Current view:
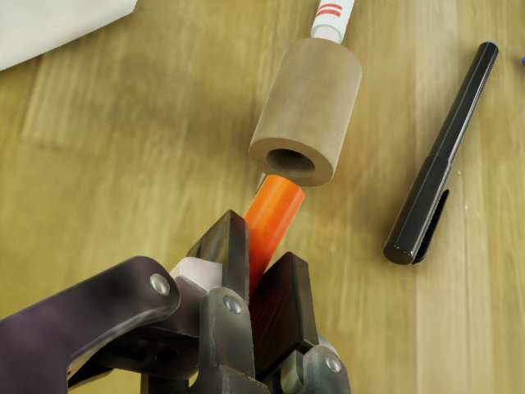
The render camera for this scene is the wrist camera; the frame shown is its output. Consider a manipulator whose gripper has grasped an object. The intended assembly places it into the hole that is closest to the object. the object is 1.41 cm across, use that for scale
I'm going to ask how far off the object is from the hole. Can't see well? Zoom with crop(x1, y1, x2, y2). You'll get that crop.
crop(220, 110, 400, 290)
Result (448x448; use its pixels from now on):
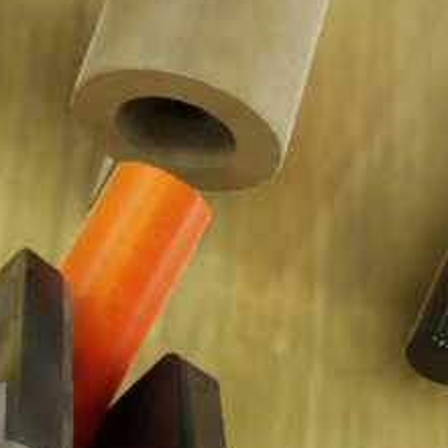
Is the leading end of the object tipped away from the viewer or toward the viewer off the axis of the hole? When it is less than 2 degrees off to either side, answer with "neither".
toward
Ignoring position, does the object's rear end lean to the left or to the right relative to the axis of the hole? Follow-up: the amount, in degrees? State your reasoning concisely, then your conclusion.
Leading end at [164, 191]
20 mm back along its center line: [92, 321]
If it were straight, that would be at [120, 326]
The difference has a component of 28.5 px to the left
At about 7.91 px/mm, that's 28.5 / 7.91 = 3.6 mm
Its rear end leans asin(3.6 / 20) = 10° that way, so its leading end points to the right
Answer: 10 degrees left
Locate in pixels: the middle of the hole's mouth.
[175, 133]
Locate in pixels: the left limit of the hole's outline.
[114, 114]
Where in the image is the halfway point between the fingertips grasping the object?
[72, 380]
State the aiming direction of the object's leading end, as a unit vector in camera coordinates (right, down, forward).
[0.47, -0.83, 0.30]
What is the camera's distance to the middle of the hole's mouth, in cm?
19.4 cm
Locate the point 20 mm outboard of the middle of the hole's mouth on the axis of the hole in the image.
[133, 263]
